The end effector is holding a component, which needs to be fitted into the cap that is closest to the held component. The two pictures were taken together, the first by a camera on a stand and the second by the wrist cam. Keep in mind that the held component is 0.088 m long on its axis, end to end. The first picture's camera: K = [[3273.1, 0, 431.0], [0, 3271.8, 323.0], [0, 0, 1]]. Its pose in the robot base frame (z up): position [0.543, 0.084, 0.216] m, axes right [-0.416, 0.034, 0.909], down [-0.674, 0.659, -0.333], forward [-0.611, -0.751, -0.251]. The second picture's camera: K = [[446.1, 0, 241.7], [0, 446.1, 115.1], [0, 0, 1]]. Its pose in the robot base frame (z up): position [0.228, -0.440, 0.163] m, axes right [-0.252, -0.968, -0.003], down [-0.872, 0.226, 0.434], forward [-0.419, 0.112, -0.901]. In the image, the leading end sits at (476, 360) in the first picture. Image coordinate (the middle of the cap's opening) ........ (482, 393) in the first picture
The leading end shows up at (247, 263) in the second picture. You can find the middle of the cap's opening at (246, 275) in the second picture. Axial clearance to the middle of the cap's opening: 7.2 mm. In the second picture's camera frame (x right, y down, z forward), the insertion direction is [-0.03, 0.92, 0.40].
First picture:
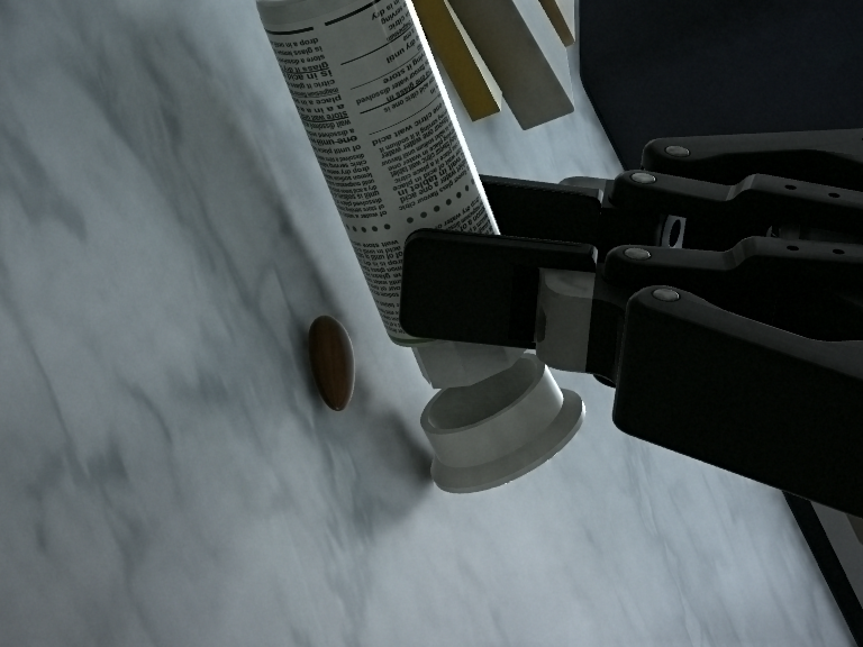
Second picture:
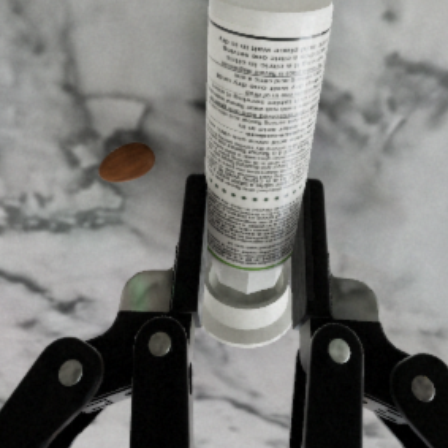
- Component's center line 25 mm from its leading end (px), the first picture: (434, 254)
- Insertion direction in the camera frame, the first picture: [0.44, 0.82, 0.37]
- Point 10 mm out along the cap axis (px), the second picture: (247, 252)
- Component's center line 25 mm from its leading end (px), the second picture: (252, 204)
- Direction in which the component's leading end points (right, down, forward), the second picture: [-0.06, 0.87, 0.49]
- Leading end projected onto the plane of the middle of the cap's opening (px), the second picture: (246, 280)
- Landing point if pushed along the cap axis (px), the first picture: (492, 389)
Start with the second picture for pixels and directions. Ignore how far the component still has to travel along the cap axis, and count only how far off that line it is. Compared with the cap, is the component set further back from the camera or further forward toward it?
Further forward
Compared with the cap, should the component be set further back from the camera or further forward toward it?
Further back
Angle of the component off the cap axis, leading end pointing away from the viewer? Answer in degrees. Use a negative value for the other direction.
6
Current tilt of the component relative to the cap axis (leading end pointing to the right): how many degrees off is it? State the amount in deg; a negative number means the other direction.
-2
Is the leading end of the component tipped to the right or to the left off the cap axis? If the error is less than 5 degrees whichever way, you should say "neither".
neither
